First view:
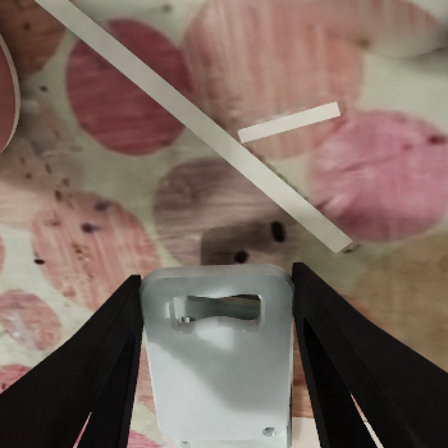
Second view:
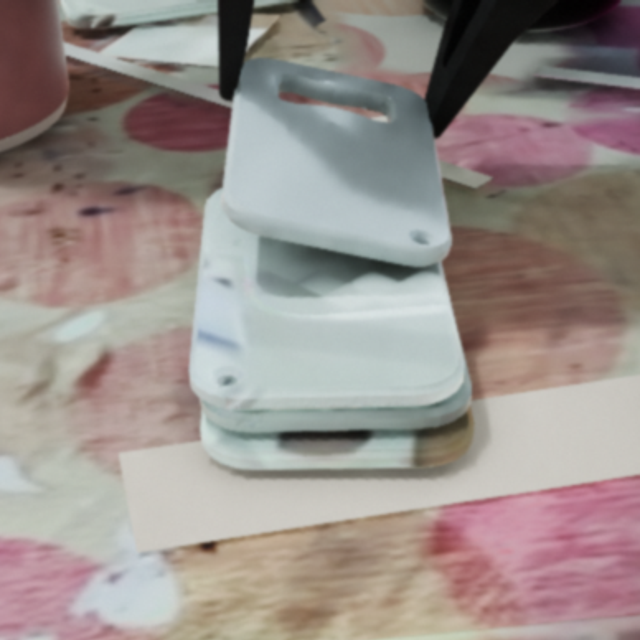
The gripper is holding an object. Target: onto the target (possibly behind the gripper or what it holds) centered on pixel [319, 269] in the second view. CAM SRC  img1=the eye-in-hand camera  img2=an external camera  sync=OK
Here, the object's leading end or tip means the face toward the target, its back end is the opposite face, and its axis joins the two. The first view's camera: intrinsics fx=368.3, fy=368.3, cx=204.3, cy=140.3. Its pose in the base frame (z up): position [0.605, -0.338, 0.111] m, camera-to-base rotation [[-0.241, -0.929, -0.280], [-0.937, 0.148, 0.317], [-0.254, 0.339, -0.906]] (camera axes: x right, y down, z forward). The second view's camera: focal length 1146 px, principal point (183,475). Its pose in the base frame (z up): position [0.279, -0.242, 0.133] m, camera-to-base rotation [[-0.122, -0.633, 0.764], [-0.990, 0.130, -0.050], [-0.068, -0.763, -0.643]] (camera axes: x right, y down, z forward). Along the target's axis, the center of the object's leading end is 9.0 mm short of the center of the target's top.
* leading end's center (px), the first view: (219,355)
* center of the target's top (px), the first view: (219,391)
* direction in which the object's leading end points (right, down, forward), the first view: [0.01, -0.37, 0.93]
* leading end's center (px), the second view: (331,161)
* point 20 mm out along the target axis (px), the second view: (320,176)
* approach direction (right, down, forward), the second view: [0.07, 0.76, 0.64]
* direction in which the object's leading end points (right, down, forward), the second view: [-0.18, 0.72, 0.67]
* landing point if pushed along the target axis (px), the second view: (331,199)
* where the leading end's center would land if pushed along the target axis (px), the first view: (225,332)

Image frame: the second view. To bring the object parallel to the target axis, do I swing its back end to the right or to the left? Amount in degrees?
left, 14.2°

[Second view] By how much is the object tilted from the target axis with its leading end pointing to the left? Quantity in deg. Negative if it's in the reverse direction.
+14.2

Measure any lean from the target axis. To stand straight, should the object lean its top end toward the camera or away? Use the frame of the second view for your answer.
away

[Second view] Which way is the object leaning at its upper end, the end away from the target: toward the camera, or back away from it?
Toward the camera

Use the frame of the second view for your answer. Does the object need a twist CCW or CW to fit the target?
It needs a 1.7° twist CCW.

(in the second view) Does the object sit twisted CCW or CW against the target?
It sits twisted 1.7° CW.

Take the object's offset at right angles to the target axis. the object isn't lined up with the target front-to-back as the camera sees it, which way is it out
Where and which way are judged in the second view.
back, away from the camera

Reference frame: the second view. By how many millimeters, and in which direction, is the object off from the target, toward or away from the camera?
30 mm away from the camera

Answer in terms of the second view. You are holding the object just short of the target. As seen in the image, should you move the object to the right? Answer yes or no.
No
